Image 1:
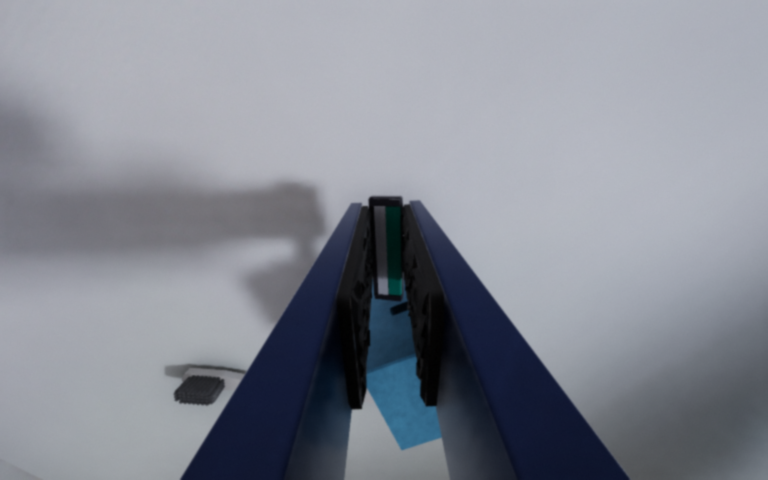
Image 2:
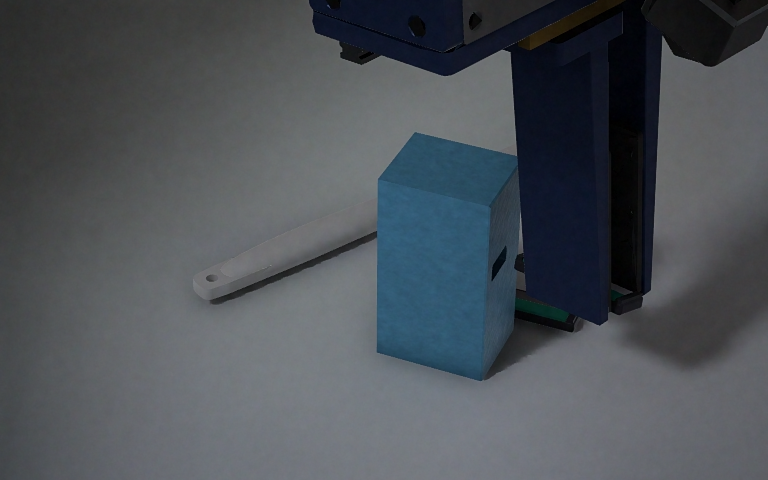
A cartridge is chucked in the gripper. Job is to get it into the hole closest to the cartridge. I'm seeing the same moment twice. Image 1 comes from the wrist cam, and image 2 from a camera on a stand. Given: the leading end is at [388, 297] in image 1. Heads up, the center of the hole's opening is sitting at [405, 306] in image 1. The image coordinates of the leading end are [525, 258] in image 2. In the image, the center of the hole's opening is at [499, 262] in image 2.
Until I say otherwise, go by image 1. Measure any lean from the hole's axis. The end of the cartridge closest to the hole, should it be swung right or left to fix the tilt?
It should be swung right.
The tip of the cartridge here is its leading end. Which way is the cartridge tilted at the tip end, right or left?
Left
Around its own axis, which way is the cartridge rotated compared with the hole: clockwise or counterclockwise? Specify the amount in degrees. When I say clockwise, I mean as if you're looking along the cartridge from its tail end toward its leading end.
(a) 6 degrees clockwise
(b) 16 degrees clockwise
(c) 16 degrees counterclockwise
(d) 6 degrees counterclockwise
b
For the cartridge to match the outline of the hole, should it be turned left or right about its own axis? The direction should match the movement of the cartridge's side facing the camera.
Right
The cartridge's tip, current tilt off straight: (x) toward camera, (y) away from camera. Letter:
y
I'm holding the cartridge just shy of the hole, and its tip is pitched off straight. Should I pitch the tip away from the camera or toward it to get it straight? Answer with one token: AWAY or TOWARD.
TOWARD
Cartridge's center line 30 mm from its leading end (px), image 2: [608, 294]
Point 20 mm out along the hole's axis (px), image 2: [565, 279]
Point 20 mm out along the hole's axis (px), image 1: [385, 262]
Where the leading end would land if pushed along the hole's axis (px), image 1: [395, 311]
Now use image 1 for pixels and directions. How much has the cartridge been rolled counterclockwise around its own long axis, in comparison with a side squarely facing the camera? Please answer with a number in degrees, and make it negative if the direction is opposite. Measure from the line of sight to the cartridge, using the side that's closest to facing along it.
-13
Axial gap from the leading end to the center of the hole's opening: 7 mm
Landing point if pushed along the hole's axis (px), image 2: [504, 253]
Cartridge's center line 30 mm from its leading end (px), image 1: [386, 221]
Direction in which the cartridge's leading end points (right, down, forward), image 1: [0.04, 0.93, 0.37]
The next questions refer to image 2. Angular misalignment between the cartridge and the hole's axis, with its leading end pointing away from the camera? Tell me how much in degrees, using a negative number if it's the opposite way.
19
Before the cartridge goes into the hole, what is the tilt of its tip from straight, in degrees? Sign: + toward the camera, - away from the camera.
-19°
